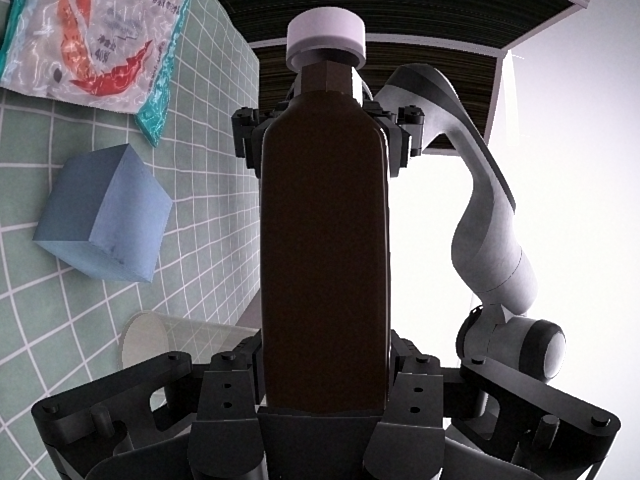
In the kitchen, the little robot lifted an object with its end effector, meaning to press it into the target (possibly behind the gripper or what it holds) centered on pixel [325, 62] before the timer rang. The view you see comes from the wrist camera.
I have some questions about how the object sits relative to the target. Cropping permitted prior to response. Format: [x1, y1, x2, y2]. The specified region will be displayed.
[160, 0, 530, 370]
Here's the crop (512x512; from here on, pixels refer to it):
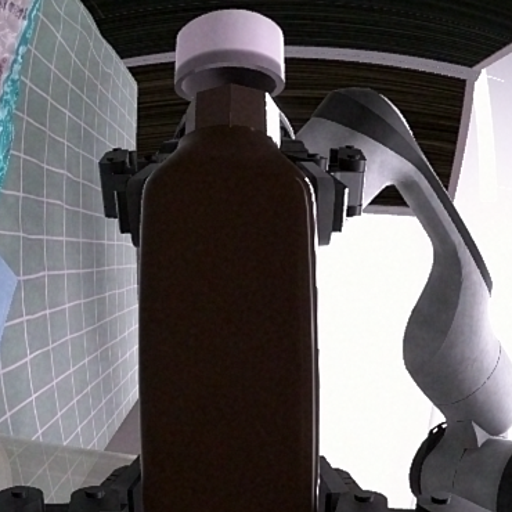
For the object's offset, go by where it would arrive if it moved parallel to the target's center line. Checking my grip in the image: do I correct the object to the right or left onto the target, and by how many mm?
Left, 0.9 mm
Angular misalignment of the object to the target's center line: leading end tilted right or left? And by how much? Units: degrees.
right, 1 degree
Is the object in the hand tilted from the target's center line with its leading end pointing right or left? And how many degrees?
right, 1 degree
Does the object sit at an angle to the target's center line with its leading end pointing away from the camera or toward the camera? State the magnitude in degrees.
away, 13 degrees
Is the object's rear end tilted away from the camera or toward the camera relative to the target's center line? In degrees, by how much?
toward, 13 degrees
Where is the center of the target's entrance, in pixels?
(229, 86)
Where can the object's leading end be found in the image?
(232, 109)
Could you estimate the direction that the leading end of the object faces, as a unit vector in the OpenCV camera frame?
[0.01, -1.00, 0.02]
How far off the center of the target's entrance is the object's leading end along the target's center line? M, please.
0.0088 m
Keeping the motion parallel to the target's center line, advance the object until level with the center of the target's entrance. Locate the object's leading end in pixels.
(231, 86)
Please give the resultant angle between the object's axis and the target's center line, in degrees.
13 degrees
